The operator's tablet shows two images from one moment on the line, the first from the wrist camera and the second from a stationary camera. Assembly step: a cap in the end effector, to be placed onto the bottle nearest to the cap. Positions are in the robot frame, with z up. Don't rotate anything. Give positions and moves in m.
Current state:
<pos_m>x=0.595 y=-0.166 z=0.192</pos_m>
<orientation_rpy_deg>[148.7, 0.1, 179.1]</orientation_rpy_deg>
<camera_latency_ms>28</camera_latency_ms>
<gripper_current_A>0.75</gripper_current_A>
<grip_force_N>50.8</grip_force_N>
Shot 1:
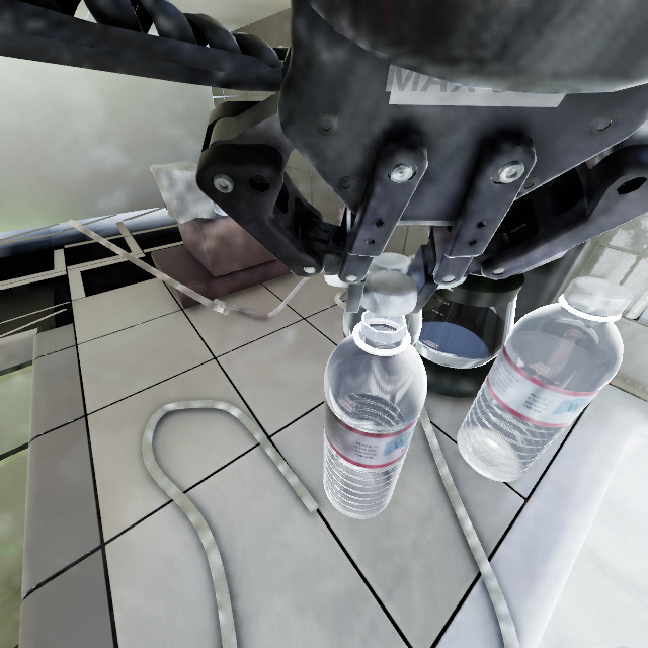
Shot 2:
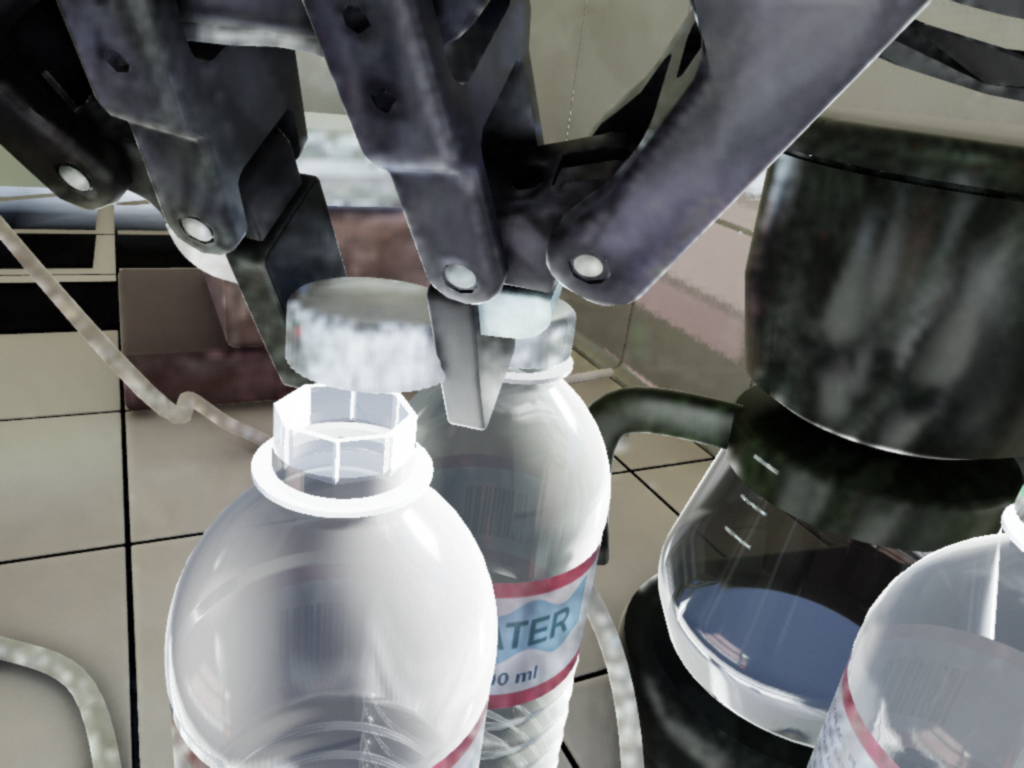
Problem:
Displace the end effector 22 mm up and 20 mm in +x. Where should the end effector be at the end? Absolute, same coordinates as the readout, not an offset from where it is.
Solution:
x=0.615 y=-0.166 z=0.214

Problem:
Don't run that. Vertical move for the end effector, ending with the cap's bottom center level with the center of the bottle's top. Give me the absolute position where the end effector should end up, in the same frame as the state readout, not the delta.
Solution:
x=0.595 y=-0.166 z=0.185
